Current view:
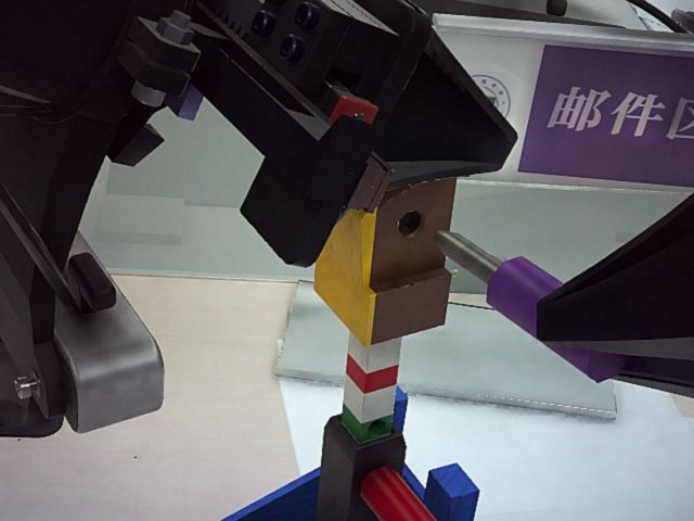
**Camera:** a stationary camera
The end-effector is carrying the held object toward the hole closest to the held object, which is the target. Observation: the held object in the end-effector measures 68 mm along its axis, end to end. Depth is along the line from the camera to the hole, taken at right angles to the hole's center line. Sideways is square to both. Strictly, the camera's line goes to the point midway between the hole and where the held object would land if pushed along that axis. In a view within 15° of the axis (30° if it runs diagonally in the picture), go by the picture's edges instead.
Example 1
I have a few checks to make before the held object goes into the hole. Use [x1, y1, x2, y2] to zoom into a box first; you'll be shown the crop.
[350, 170, 490, 310]
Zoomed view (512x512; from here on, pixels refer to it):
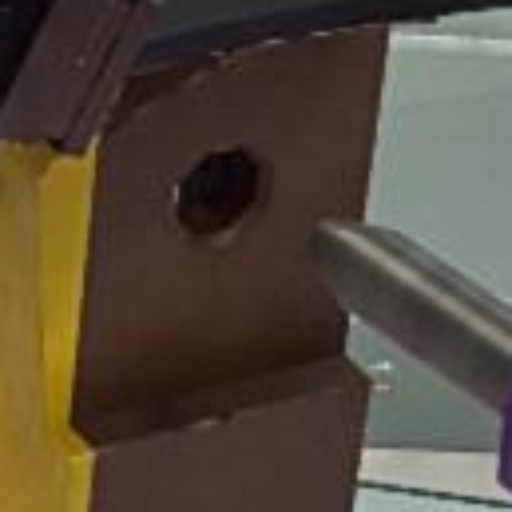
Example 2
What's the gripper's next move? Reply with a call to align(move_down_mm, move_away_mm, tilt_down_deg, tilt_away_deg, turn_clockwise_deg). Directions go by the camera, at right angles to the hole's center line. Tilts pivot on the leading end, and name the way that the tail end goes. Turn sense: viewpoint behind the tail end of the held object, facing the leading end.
align(3.0, 0.4, 6, 1, 0)
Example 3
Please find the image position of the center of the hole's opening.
(222, 196)
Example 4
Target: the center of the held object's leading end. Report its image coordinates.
(324, 238)
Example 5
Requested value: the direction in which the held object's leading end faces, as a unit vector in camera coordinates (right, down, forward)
[-0.55, -0.43, 0.72]
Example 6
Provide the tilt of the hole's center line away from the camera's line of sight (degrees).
46°
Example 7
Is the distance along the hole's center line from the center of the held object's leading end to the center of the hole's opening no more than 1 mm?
no
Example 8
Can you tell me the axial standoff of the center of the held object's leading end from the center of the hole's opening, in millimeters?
11.2 mm
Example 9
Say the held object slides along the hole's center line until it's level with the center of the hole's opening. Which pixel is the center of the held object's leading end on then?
(246, 165)
